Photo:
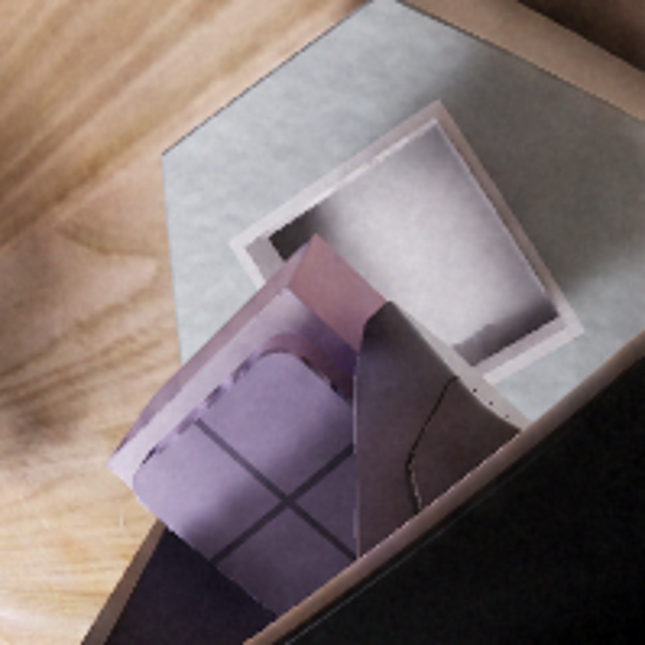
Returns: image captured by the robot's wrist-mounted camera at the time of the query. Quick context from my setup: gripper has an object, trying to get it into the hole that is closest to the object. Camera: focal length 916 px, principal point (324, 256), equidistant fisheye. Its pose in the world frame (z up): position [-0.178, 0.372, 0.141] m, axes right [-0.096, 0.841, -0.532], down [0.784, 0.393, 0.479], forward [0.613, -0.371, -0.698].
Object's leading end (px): (321, 400)
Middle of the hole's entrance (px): (400, 285)
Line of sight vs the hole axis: 16.4°
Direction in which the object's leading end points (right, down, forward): [0.14, -0.30, 0.94]
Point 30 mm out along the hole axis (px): (344, 337)
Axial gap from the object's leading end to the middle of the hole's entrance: 1.83 cm
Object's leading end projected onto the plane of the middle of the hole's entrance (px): (357, 362)
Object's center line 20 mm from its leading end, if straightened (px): (268, 457)
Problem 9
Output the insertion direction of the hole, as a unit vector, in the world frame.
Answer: [0.42, -0.17, -0.89]
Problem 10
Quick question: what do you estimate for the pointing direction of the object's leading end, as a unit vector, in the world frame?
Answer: [0.33, -0.35, -0.88]
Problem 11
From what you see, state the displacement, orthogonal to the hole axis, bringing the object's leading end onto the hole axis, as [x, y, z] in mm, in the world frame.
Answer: [-11.7, 1.9, -6.0]
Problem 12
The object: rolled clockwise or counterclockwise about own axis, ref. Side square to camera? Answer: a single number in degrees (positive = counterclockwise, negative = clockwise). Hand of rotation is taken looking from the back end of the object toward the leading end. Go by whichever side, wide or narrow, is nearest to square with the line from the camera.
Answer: -27.3
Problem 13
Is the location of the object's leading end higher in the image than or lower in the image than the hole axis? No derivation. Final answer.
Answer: Lower
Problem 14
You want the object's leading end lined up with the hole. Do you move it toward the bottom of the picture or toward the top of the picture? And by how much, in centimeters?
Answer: Up, 1.18 cm
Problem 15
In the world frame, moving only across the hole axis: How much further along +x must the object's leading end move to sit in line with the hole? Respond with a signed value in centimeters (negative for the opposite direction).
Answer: -1.17
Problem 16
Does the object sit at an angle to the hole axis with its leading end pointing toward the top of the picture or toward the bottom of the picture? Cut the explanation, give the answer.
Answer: Up
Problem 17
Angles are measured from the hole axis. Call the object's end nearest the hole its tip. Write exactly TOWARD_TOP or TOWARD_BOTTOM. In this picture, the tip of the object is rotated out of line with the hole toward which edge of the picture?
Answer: TOWARD_TOP
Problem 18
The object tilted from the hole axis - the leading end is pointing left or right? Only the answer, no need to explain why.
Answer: Left
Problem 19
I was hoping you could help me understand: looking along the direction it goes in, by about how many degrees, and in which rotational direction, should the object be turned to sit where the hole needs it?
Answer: 10.7° clockwise
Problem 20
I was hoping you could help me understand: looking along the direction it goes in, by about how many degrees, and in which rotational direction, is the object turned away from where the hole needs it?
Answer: 10.7° counterclockwise
